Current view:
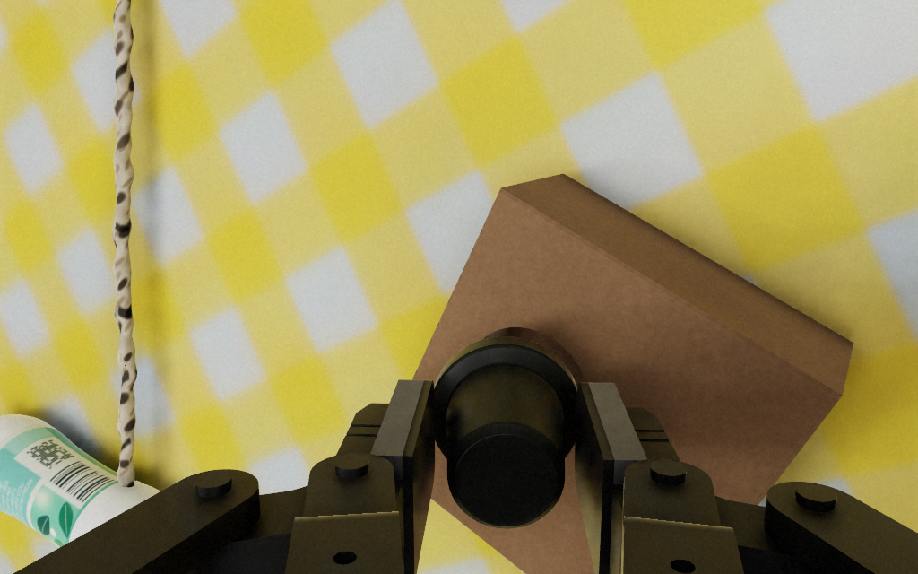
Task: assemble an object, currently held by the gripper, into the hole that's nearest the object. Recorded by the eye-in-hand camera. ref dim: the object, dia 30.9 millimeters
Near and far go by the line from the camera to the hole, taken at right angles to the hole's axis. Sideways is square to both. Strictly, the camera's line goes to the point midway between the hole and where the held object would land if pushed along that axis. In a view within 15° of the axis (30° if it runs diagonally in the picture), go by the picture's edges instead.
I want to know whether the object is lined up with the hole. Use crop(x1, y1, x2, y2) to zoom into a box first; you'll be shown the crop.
crop(250, 110, 680, 540)
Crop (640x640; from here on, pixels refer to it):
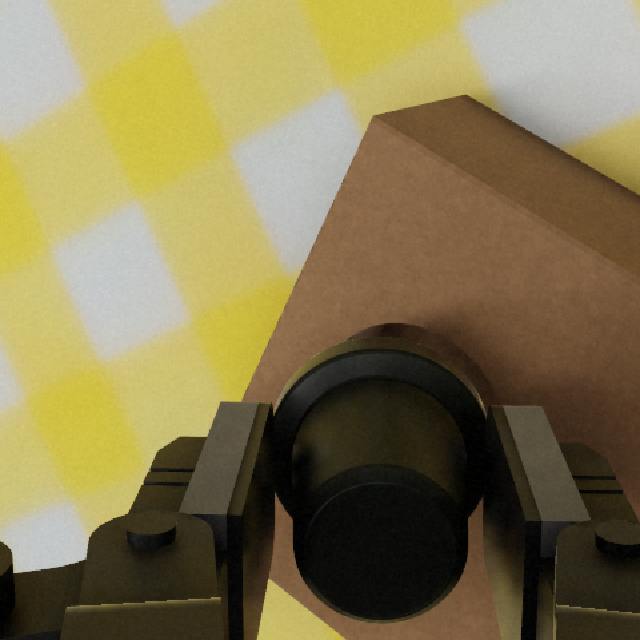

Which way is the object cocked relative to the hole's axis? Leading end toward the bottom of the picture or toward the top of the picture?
up

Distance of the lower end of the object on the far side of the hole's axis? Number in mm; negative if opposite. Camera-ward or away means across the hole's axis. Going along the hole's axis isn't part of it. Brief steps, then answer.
Leading end at [379, 437], hole at [406, 420]
Gap along the axis ≈ 18.8 mm
Pushed straight in, it lands at [431, 397]
Its miss has a component of 34.1 px nearer to the camera
Scale that way ≈ 5.46 px/mm
Offset = 34.1 / 5.46 = 6.2 mm
Answer: -6.2

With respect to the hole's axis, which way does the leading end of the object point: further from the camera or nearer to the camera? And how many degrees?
19° further

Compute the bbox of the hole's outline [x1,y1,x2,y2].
[317, 323, 503, 516]

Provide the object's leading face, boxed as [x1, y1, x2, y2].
[271, 334, 488, 536]

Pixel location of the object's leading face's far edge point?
[305, 509]

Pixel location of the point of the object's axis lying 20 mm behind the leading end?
[380, 500]

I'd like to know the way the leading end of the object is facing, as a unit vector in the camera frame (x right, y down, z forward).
[0.05, -0.25, 0.97]

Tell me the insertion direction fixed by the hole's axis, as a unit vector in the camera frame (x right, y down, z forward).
[0.49, -0.21, 0.85]

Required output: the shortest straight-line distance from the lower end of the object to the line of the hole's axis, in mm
6.3
